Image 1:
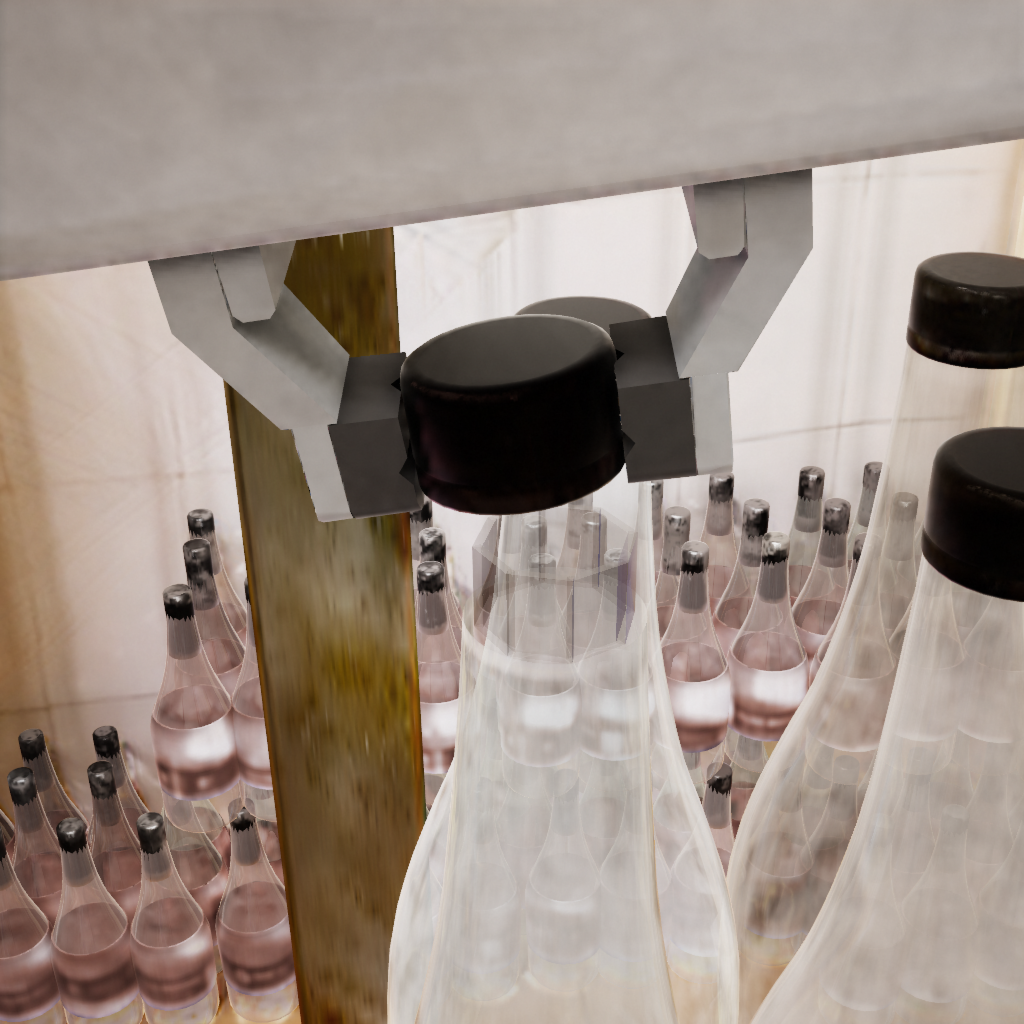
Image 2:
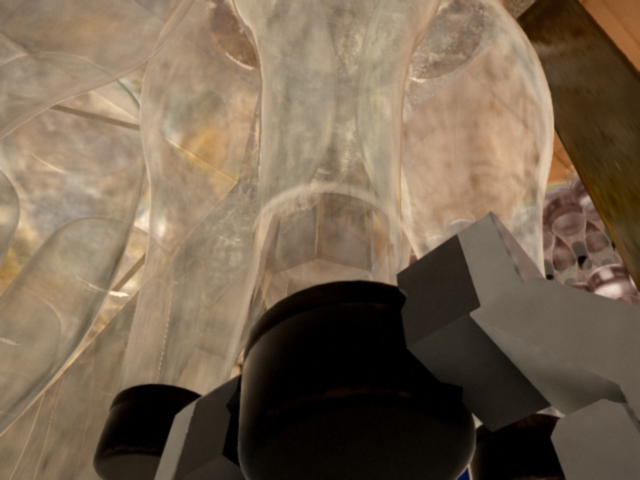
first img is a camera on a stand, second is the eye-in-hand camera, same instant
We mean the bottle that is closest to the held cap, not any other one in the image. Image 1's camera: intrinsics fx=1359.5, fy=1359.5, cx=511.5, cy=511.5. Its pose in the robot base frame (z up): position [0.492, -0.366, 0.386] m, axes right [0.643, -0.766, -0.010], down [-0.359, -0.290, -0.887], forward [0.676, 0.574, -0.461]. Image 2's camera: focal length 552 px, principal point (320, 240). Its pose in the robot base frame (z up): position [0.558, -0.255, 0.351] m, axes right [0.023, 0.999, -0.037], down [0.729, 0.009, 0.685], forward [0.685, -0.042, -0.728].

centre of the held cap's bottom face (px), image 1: (522, 465)
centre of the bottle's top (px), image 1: (555, 539)
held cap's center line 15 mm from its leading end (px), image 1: (507, 367)
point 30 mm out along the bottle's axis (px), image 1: (556, 345)
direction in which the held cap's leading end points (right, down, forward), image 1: [0.14, 0.88, 0.46]
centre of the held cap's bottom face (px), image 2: (345, 353)
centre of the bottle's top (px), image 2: (324, 304)
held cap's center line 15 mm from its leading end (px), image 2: (356, 446)
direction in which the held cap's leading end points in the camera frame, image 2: [-0.06, -0.62, 0.78]
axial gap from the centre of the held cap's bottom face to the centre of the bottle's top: 12.0 mm
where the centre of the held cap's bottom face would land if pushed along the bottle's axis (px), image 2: (346, 292)
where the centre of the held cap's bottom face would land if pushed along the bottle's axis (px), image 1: (523, 539)
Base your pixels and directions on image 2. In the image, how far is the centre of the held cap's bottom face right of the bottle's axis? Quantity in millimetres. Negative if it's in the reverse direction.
3.5
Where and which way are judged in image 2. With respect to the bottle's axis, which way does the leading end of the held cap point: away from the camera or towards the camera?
away
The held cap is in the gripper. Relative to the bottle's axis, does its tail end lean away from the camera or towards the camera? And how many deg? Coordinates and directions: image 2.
towards, 5°
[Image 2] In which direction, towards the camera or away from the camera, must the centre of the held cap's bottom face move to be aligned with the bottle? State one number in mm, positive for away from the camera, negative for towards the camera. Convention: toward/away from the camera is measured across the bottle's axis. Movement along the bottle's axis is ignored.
3.2
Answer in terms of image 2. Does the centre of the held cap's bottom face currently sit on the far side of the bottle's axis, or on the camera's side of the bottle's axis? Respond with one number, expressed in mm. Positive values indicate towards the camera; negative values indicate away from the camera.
3.2
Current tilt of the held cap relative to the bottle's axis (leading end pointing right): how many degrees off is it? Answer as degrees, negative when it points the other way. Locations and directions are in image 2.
-5
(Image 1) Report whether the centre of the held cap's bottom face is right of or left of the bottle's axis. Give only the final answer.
left
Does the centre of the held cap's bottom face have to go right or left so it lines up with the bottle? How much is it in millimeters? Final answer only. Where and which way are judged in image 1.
right, 4.8 mm
